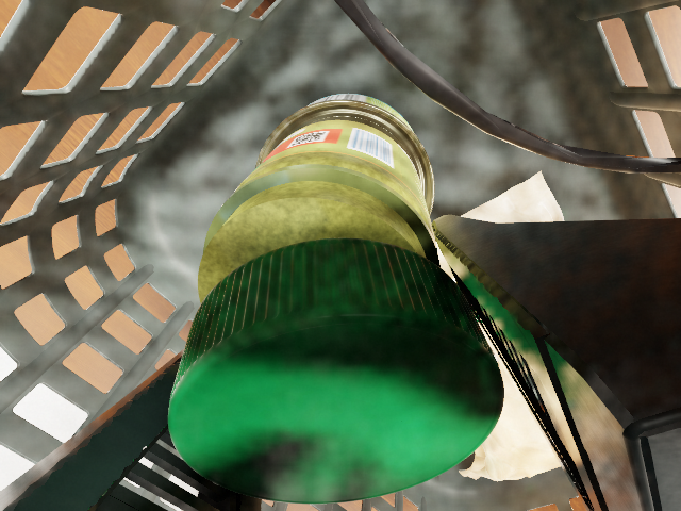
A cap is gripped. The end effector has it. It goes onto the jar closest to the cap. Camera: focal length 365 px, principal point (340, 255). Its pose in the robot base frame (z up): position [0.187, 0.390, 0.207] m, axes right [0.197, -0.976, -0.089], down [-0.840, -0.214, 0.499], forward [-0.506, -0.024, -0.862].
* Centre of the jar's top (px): (313, 309)
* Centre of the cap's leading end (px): (334, 352)
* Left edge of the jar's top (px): (195, 286)
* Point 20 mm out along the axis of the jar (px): (297, 371)
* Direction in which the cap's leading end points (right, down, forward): [-0.09, -0.58, 0.81]
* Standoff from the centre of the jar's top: 7.0 mm
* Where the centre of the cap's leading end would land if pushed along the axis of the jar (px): (337, 332)
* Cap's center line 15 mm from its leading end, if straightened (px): (326, 405)

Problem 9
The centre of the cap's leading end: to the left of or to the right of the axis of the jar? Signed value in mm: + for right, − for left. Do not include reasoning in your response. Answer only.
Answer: 7.2

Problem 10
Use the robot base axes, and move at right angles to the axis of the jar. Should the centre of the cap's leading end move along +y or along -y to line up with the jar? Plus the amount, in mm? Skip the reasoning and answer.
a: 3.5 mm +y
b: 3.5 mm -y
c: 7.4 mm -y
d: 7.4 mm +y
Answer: d

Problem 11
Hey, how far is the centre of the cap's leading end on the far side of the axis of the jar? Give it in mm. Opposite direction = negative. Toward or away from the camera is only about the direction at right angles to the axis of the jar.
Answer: 6.2

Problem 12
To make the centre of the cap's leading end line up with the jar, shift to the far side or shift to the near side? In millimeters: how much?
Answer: 6.2 mm to the near side

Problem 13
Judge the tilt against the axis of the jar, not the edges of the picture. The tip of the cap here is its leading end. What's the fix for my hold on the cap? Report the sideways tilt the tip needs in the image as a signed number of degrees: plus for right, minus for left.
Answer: 11°

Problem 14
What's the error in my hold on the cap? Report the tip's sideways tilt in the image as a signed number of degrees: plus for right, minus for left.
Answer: -11°

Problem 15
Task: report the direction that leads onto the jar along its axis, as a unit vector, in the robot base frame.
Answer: [0.00, 0.00, -1.00]

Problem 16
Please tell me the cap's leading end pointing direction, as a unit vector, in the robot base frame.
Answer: [0.05, 0.19, -0.98]

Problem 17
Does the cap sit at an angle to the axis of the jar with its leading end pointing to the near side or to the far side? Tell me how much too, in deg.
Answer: 4° to the near side
